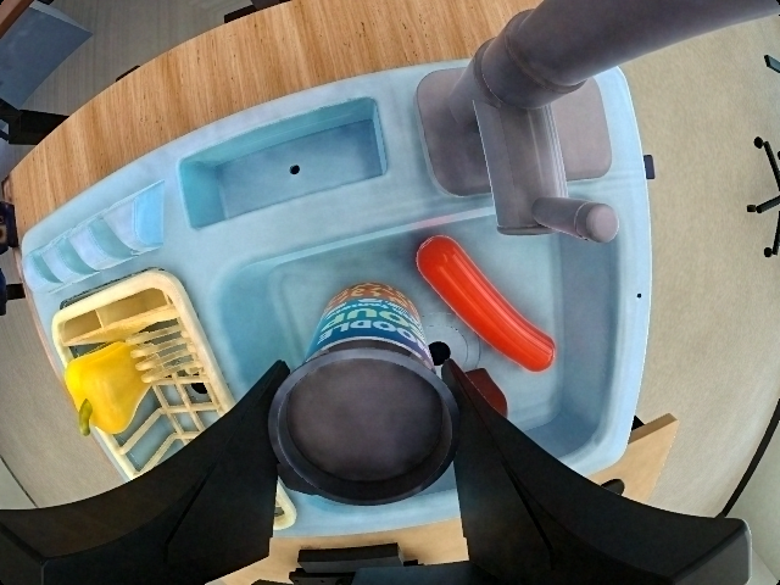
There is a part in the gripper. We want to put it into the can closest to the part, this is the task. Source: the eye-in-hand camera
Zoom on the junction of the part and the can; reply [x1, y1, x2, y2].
[270, 290, 540, 560]
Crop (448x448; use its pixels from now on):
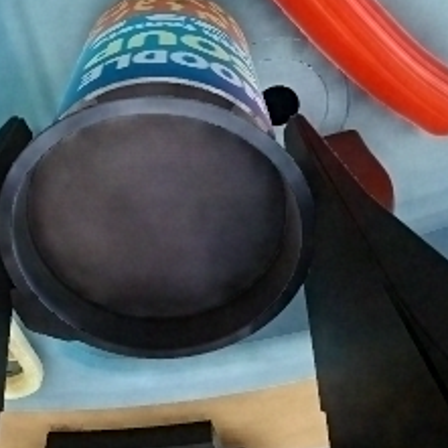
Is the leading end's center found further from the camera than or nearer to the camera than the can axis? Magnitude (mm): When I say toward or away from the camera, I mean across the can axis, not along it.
3.3 mm nearer
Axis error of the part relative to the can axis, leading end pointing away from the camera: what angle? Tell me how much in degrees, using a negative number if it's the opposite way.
6
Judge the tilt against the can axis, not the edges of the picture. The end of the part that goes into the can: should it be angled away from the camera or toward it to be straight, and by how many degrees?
Toward the camera, 6°
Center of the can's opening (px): (161,189)
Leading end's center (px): (156,219)
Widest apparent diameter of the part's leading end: 264 px
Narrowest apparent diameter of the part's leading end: 220 px
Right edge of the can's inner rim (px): (280,192)
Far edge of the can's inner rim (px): (157,275)
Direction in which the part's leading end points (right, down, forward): [-0.04, -0.18, 0.98]
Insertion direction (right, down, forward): [-0.04, -0.28, 0.96]
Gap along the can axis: 16.1 mm
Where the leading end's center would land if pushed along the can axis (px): (158,179)
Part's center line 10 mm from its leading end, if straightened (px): (155,248)
